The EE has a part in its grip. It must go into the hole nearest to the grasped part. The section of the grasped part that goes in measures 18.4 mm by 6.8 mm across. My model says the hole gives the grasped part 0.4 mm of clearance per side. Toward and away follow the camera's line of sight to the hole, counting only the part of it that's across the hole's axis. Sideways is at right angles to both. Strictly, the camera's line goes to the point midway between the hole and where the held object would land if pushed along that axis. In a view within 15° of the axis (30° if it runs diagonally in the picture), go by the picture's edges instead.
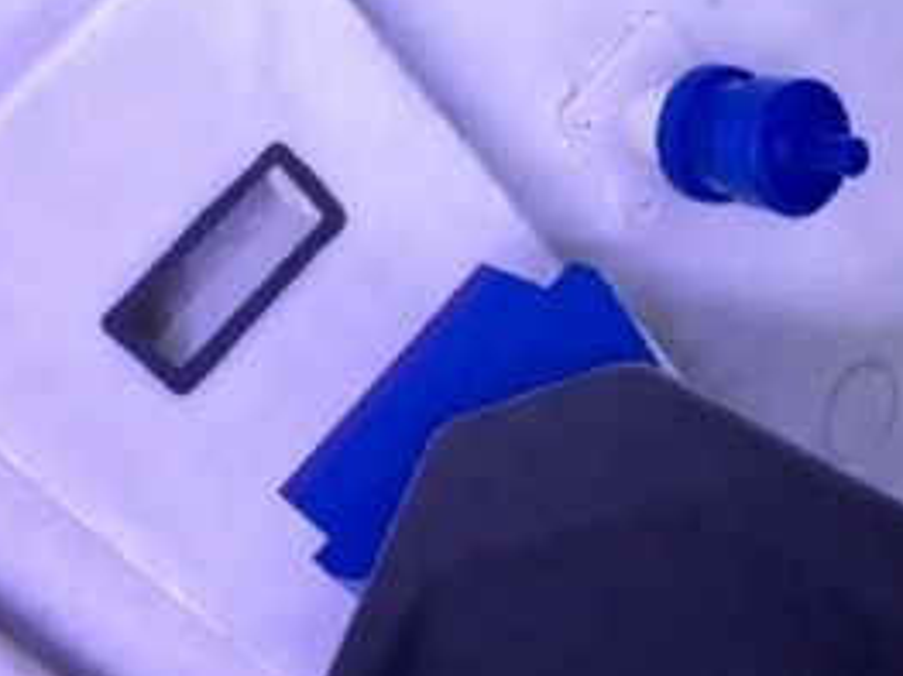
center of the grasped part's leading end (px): (414, 409)
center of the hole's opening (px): (229, 268)
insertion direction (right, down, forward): [-0.52, -0.17, 0.84]
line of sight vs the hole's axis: 23°
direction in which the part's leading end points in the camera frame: [-0.53, -0.18, 0.83]
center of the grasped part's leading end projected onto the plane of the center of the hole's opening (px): (197, 271)
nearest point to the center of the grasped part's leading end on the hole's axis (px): (456, 401)
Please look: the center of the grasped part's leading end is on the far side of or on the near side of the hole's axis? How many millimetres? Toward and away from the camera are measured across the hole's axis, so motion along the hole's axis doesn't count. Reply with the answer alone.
near side, 2.4 mm
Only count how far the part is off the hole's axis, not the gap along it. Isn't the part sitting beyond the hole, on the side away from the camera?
No
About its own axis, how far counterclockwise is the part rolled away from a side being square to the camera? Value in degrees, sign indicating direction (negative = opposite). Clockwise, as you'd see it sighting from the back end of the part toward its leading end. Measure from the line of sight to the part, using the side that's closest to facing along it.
-12
